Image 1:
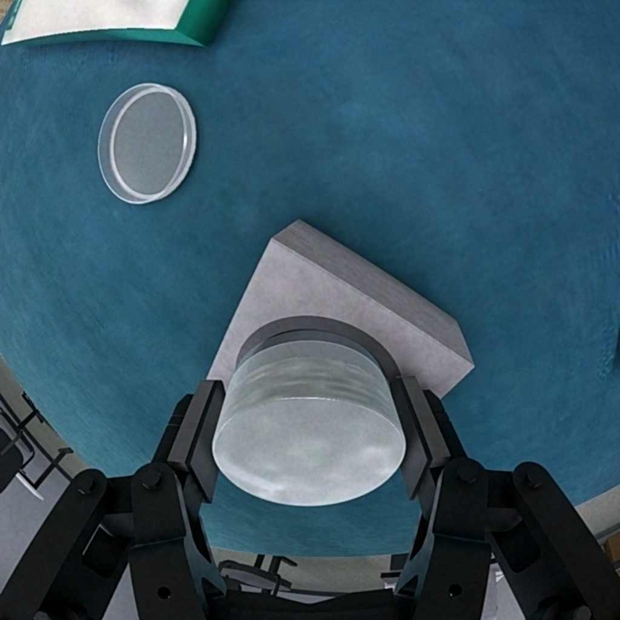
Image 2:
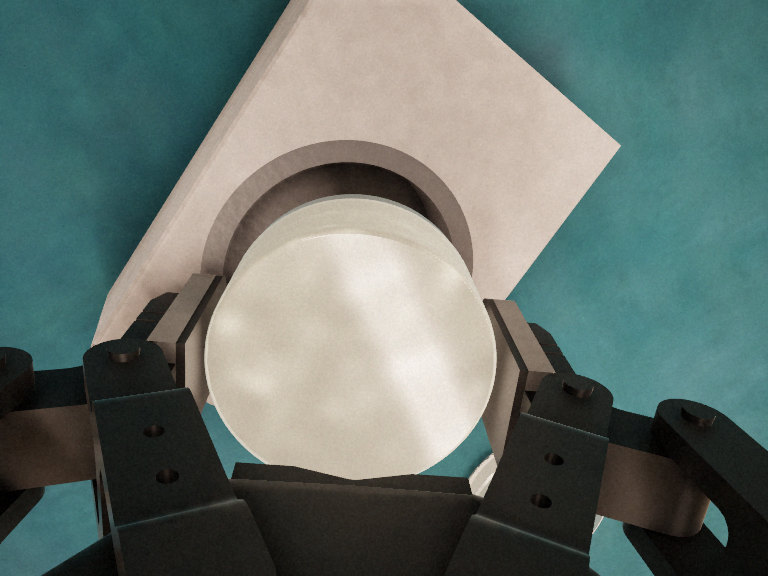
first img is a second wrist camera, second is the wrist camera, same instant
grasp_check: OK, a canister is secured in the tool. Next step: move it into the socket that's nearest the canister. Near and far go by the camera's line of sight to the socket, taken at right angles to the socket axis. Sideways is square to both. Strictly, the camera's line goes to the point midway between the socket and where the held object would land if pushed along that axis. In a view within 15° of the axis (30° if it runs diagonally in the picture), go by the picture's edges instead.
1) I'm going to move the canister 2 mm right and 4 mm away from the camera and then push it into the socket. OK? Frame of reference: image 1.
Not yet. Tilt the canister's back end 13 degrees left and 3 degrees away from the camera, pivoting on its leading end. Then make that move, and push it straight in.
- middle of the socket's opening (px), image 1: [315, 392]
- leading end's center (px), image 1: [308, 395]
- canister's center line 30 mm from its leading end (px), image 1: [309, 463]
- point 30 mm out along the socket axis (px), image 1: [297, 452]
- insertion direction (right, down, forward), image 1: [0.21, -0.44, 0.87]
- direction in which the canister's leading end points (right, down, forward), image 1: [-0.01, -0.45, 0.89]
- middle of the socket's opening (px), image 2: [343, 279]
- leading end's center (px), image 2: [353, 309]
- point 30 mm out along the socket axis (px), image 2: [372, 332]
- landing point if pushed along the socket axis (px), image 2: [347, 297]
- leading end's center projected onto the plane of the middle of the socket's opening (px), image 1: [312, 382]
